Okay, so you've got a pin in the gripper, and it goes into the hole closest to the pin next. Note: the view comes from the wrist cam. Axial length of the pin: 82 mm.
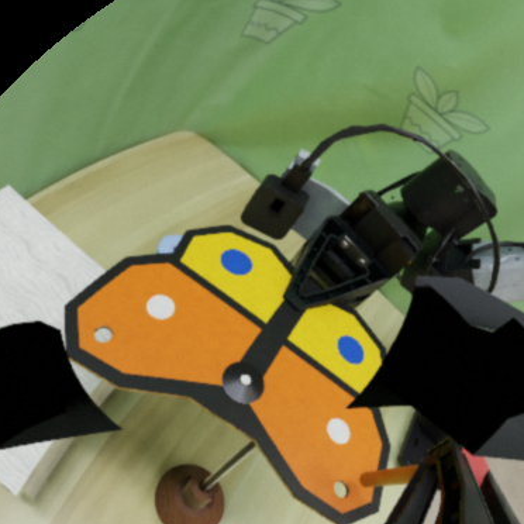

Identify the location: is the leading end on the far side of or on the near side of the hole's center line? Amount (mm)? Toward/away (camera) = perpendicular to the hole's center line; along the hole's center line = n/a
4.3 mm to the far side

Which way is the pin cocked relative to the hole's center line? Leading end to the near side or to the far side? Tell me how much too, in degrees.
13° to the far side

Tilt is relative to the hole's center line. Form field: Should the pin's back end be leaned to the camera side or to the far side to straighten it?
The back end should be leaned 13° to the far side.

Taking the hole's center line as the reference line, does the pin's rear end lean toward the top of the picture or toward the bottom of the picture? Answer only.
down

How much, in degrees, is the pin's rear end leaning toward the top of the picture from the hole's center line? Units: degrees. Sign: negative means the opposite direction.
-8
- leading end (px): [365, 479]
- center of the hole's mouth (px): [341, 489]
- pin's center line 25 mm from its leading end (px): [389, 477]
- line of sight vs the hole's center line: 37°
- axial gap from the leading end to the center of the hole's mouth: 16.4 mm
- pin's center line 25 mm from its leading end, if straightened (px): [396, 466]
